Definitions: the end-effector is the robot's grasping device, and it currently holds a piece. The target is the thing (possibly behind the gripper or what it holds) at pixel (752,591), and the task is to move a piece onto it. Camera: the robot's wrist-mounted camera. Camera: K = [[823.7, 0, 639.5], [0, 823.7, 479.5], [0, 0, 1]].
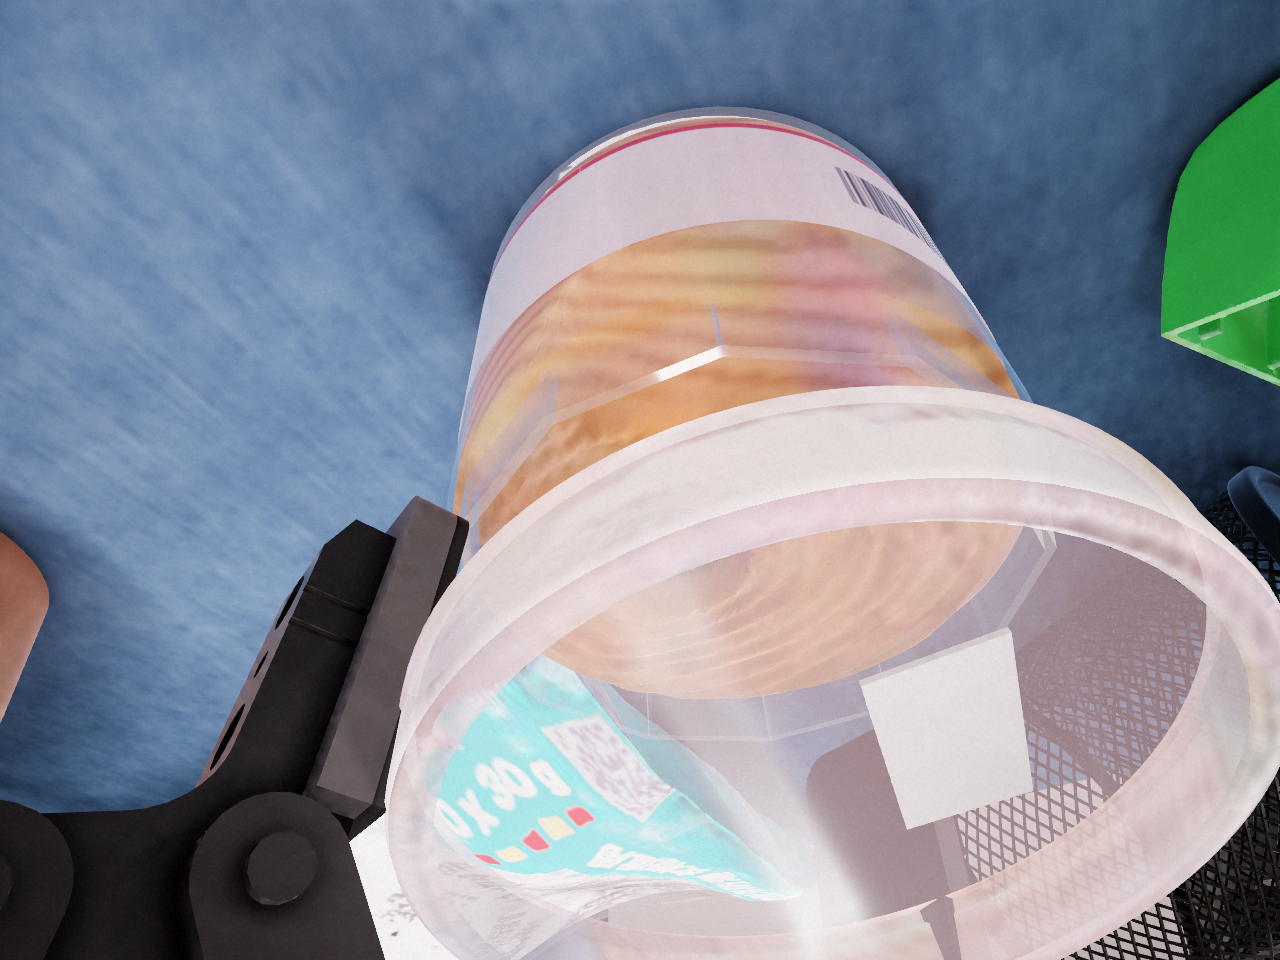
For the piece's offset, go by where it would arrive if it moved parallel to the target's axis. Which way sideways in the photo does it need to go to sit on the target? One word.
left

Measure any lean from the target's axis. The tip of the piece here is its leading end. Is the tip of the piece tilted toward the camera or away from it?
away

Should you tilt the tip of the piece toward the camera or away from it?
toward

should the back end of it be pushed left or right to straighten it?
left

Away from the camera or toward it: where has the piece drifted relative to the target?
Toward it

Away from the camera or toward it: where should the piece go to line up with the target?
Away from it
